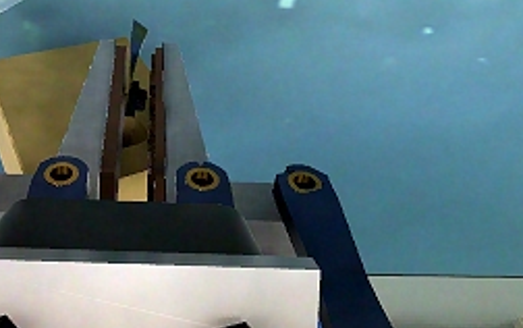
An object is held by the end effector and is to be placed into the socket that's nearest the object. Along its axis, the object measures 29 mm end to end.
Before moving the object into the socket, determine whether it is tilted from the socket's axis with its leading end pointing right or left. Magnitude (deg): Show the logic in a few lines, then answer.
Leading end at (134, 109)
20 mm back along its center line: (143, 52)
If it were straight, that would be at (142, 55)
The difference has a component of 0.9 px right
At about 3.7 px/mm, that's 0.9 / 3.7 = 0.2 mm
Its back end leans asin(0.2 / 20) = 1° that way, so its leading end points left
=> Left, 1°
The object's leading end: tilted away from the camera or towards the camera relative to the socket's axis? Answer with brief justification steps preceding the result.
If it were straight, the object would be seen about 47° from end-on
It's seen about 50° from end-on
Its back end leans 50 - 47 = 3° away from the camera, so its leading end points towards the camera
=> Towards
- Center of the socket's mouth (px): (126, 129)
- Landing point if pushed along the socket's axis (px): (130, 132)
